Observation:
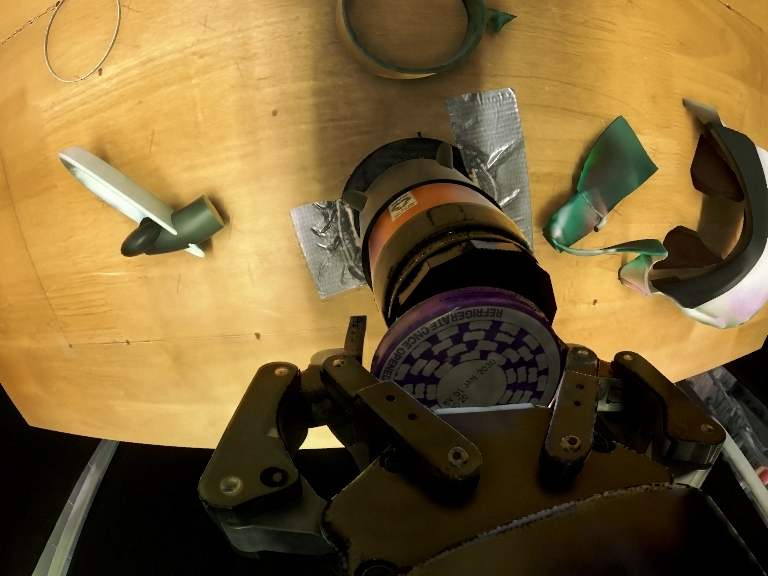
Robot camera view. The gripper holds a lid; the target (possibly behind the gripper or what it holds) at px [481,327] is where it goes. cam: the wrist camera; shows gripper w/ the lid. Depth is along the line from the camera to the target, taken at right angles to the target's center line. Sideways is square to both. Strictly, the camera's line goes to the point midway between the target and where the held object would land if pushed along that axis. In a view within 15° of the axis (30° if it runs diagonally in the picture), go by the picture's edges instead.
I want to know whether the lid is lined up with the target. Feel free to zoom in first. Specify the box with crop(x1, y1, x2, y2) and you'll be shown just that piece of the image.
crop(230, 196, 610, 576)
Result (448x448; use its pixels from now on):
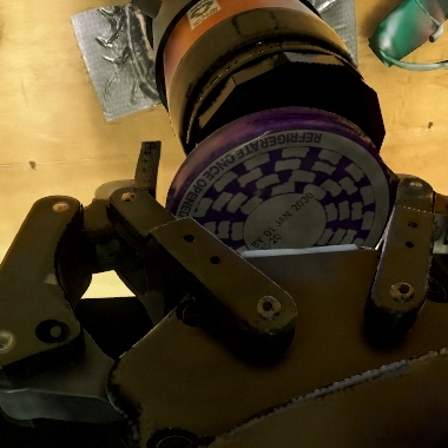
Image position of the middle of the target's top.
(295, 154)
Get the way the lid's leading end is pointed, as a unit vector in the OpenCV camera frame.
[-0.02, -0.39, 0.92]
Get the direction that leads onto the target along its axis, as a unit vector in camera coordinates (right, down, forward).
[-0.07, -0.47, 0.88]
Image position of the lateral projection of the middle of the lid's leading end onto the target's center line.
(305, 172)
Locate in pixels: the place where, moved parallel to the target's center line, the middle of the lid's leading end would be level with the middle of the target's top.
(272, 191)
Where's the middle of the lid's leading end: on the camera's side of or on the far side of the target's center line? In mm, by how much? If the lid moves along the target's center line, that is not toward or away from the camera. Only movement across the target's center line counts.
10 mm to the far side
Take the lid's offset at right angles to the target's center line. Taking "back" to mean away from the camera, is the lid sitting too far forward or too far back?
too far back
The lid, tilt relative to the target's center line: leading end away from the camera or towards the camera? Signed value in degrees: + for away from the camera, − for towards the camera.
6
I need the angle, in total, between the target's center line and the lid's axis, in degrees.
6
